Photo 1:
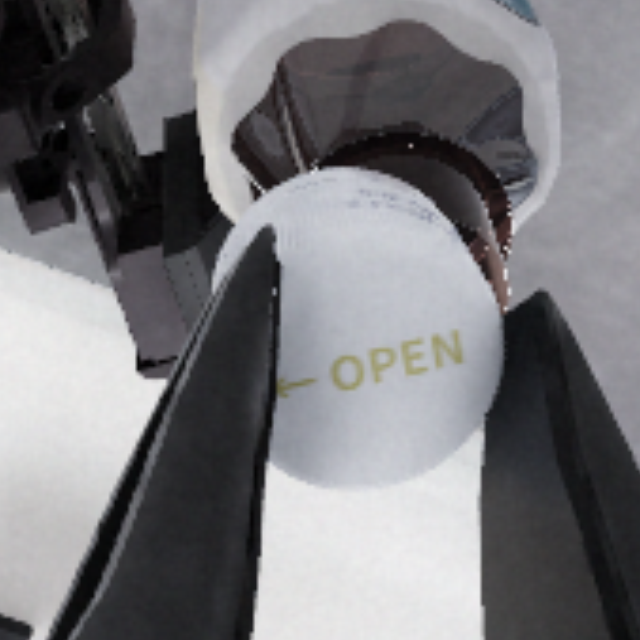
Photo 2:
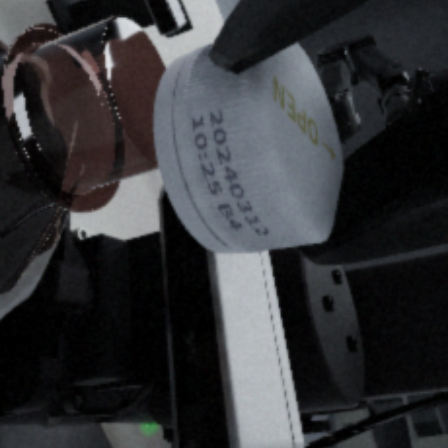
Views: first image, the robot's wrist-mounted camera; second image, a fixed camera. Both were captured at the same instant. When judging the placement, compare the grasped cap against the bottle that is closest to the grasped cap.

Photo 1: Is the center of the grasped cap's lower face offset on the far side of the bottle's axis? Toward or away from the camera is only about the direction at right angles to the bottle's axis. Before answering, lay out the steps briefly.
Photo 1: leading end at (339, 289), bottle at (411, 297)
Photo 2: leading end at (213, 149), bottle at (146, 89)
Let g be the gap along the axis, d the offset away from photo 1's camera, and s the offset to the right in photo 1
s ≈ -8.5 mm
In photo 1 it looks -2.2 mm out along the axis: 0.64 g + 0.76 d + 0.04 s = -2.2
In photo 2 it looks 6.5 mm out along the axis: 0.92 g + 0.27 d - 0.27 s = 6.5
Solving: g = 7.0 mm, d = -8.4 mm
=> No

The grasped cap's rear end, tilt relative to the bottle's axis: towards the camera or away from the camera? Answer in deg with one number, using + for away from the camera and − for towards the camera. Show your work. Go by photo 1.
If it were straight, the grasped cap would be seen about 39° from end-on
It's seen about 30° from end-on
Its rear end leans 39 - 30 = 9° towards the camera, so its leading end points away from the camera
=> -9

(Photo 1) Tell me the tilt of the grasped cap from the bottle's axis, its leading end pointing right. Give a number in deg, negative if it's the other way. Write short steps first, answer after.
Leading end at (339, 289)
10 mm back along its center line: (356, 336)
If it were straight, that would be at (345, 352)
The difference has a component of 13.0 px right
At about 9.31 px/mm, that's 13.0 / 9.31 = 1.4 mm
Its rear end leans asin(1.4 / 10) = 8° that way, so its leading end points left
=> -8
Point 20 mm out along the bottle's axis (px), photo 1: (437, 426)
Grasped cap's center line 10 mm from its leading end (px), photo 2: (273, 134)
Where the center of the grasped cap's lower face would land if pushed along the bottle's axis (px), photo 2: (172, 161)
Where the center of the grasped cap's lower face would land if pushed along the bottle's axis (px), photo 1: (335, 251)

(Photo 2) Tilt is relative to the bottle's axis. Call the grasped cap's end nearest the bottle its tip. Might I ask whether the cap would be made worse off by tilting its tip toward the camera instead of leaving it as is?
No
